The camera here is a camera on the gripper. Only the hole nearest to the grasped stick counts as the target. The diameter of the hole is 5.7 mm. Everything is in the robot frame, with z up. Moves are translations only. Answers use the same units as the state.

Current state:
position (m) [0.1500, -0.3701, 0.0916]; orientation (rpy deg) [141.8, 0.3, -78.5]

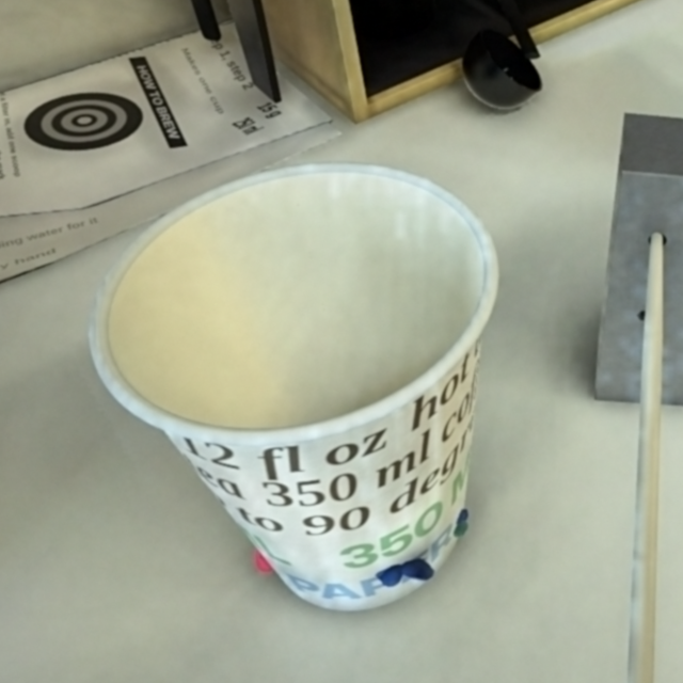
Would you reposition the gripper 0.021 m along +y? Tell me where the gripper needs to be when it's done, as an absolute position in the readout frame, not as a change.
[0.1500, -0.3491, 0.0916]
